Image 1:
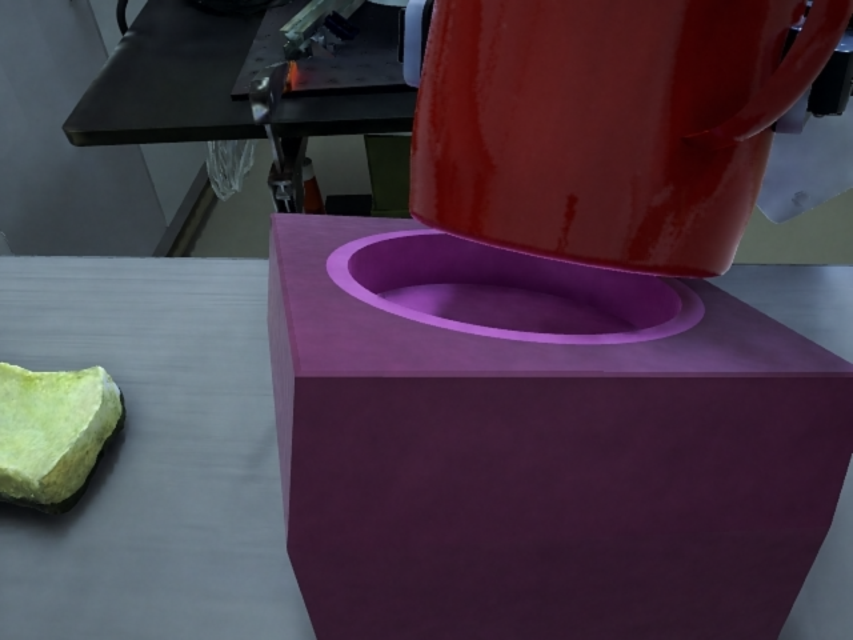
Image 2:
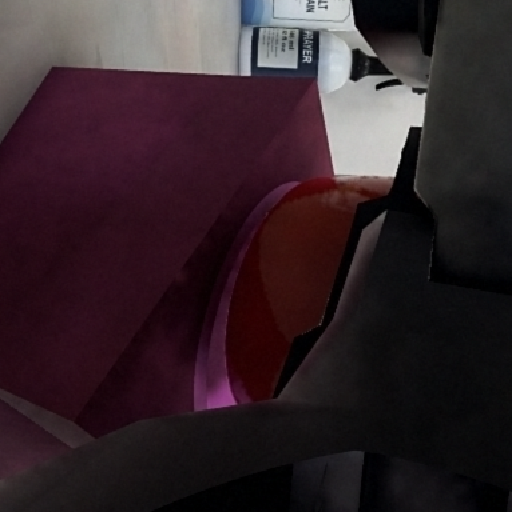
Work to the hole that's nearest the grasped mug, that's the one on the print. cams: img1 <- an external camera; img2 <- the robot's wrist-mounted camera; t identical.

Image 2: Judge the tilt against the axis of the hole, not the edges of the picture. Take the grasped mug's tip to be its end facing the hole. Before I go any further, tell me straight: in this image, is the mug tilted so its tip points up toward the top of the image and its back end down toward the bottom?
Yes

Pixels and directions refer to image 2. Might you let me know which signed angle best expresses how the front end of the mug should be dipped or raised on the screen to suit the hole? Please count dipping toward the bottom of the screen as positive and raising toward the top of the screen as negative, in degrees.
+2°

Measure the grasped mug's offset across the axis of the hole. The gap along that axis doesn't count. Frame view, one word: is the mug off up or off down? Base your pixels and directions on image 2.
up

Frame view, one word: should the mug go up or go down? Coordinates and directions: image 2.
down

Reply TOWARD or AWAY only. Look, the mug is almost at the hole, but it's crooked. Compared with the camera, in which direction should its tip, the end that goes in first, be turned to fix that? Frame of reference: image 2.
TOWARD

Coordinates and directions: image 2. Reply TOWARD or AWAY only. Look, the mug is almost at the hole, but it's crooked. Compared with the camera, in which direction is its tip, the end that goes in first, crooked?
AWAY

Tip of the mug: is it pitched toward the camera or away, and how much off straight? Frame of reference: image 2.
Away, 8°

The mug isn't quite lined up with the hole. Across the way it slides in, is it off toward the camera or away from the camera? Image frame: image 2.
toward
